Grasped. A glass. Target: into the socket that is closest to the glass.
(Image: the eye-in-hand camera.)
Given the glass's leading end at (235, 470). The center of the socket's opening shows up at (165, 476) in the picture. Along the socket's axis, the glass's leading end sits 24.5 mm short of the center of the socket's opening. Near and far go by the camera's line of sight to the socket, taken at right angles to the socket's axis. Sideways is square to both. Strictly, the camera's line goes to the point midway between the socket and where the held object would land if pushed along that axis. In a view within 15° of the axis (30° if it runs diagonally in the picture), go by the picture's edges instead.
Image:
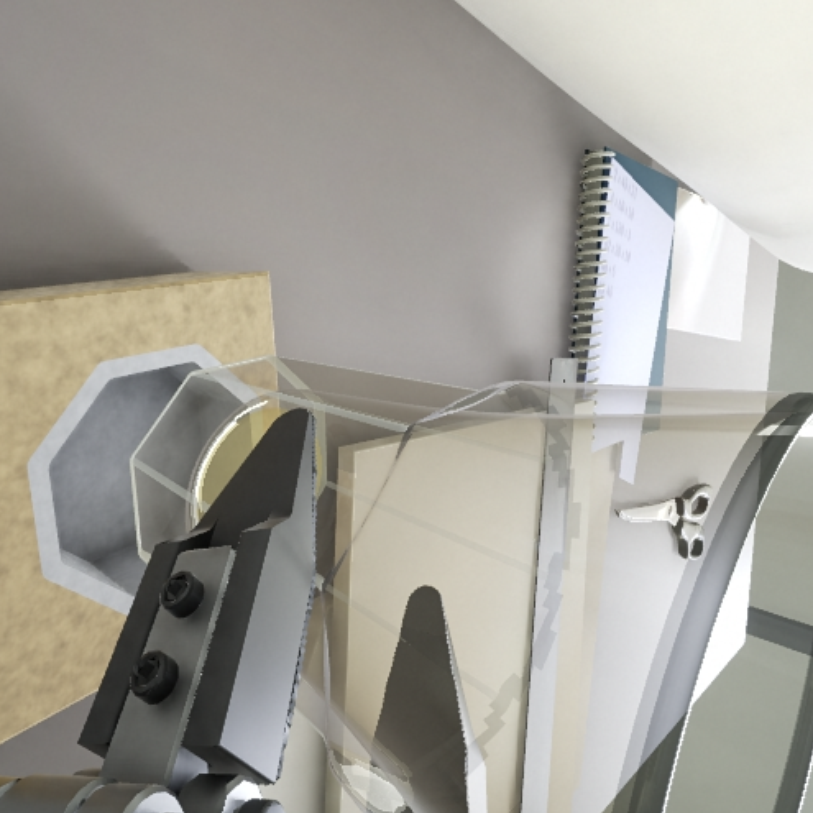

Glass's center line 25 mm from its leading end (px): (295, 499)
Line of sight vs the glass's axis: 39 degrees
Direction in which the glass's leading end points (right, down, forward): [-0.67, -0.13, 0.74]
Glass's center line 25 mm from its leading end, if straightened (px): (298, 493)
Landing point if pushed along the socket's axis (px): (186, 451)
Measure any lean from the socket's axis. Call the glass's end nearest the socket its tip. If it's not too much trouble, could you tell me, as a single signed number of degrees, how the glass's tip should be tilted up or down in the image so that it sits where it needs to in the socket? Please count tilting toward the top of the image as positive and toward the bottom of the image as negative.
-3°
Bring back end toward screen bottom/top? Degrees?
Toward screen top, 3°
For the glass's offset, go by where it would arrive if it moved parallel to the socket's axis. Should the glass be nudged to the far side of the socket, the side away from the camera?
No
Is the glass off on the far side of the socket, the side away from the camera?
Yes
